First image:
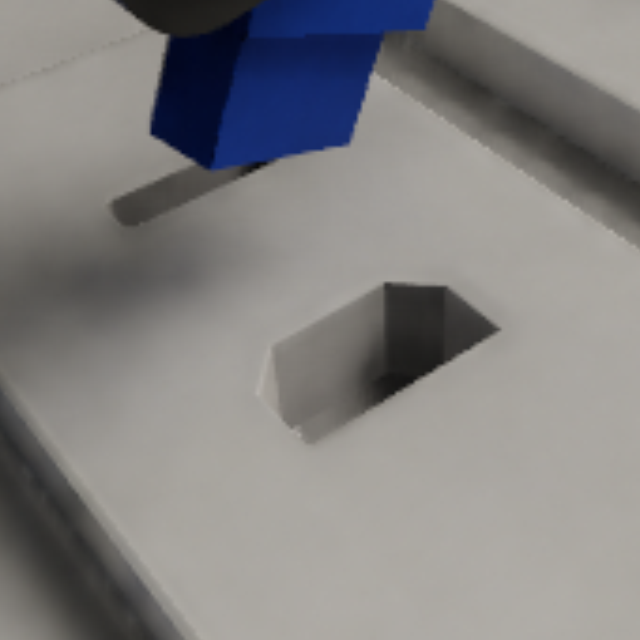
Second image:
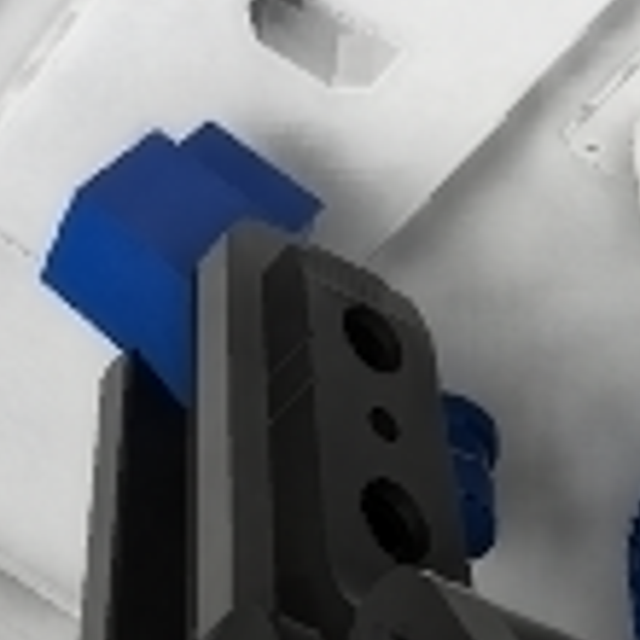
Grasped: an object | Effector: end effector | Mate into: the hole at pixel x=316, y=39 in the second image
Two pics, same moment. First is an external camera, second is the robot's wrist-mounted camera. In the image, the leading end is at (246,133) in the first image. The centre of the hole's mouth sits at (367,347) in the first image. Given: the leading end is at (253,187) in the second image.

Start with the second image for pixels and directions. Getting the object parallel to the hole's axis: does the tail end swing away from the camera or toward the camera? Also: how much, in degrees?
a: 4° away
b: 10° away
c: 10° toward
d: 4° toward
b

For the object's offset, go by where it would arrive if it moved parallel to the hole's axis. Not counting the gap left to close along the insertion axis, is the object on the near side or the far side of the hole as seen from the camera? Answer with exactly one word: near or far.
far

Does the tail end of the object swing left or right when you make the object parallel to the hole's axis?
Right
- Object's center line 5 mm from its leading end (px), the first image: (262,70)
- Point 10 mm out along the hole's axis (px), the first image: (364,249)
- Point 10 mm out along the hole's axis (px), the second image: (309,91)
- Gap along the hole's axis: 13.5 mm
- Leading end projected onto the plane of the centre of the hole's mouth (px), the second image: (267,111)
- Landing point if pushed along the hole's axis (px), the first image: (263,267)

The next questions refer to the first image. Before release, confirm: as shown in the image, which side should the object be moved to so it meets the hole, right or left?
Right

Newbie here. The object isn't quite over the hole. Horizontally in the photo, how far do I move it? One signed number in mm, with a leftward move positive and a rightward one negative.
-7.9 mm
